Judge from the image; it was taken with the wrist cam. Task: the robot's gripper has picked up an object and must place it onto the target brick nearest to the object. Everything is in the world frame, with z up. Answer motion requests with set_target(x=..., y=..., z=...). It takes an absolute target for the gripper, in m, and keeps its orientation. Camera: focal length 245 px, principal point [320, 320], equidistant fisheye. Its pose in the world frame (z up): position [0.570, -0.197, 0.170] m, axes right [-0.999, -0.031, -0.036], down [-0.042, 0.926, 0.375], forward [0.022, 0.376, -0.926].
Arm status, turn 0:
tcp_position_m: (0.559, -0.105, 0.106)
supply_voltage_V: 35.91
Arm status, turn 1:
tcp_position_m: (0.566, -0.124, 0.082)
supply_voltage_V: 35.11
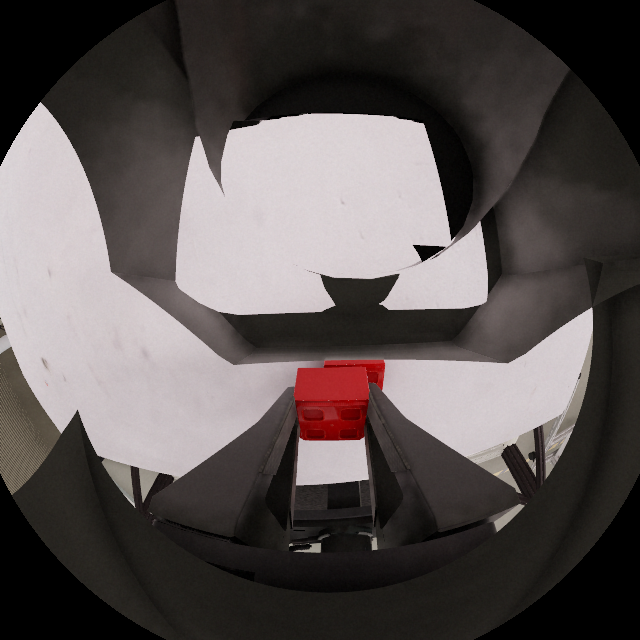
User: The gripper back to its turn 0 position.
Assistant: set_target(x=0.559, y=-0.105, z=0.106)
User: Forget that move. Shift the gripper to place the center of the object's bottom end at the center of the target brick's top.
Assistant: set_target(x=0.554, y=-0.120, z=0.077)
